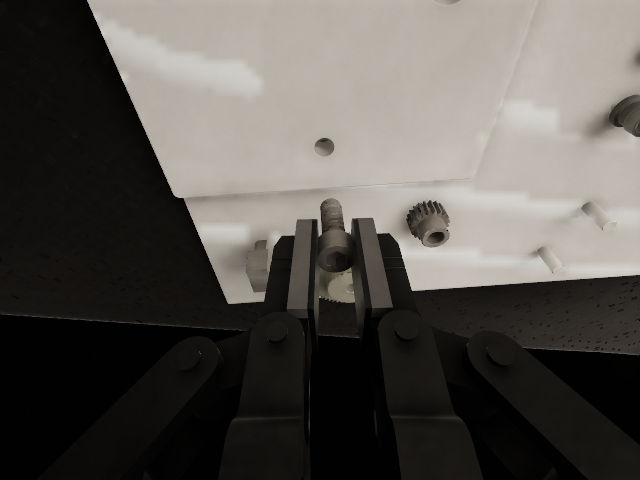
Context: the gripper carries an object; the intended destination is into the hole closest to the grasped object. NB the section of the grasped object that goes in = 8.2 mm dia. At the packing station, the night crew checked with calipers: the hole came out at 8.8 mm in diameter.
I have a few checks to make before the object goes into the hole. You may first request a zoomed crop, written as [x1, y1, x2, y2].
[230, 140, 390, 300]
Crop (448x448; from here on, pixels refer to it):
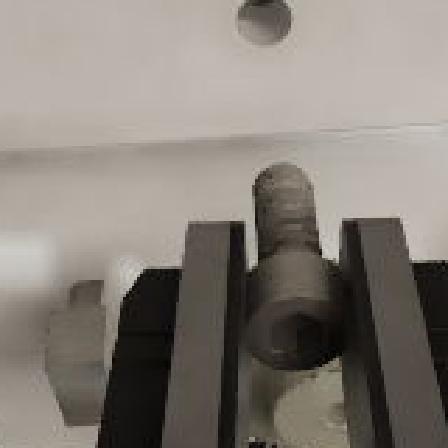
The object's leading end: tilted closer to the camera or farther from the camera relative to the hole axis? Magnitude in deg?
Farther, 1°
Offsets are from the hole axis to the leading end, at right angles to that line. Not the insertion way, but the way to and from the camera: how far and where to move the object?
6.6 mm closer to the camera
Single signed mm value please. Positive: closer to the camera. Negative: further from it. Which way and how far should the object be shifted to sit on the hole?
6.6
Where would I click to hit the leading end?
(282, 187)
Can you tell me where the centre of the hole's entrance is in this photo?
(263, 21)
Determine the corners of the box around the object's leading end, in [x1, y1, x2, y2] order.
[252, 163, 312, 210]
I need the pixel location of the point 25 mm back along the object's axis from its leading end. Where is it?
(296, 316)
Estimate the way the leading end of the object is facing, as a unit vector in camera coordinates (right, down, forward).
[-0.04, -0.69, 0.73]
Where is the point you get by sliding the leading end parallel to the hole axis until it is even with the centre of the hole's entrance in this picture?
(264, 58)
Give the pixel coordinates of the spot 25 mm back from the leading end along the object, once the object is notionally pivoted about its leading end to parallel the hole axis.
(300, 319)
